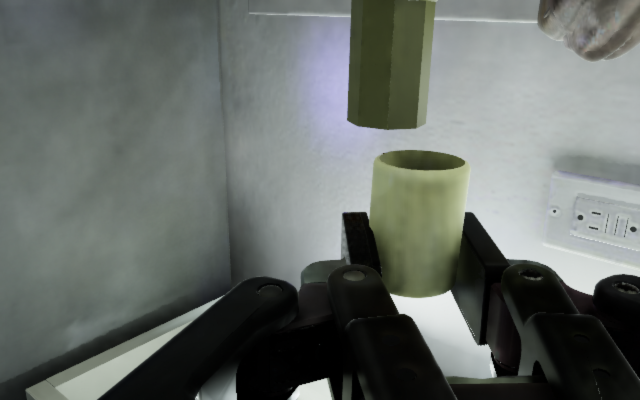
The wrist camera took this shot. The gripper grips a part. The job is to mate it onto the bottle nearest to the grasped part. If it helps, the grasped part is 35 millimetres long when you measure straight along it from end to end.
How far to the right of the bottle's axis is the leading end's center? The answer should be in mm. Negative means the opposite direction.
10
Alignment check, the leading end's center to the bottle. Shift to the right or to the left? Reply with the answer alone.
left
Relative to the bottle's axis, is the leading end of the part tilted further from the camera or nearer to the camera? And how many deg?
0°
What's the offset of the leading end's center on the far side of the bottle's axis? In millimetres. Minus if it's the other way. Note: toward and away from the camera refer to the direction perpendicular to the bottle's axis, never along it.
-6
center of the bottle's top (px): x=385, y=122
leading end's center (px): x=421, y=159
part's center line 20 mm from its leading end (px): x=416, y=231
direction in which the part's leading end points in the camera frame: [0.02, -0.95, -0.31]
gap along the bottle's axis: 8 mm
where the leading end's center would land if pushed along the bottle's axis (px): x=424, y=128
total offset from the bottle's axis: 11 mm
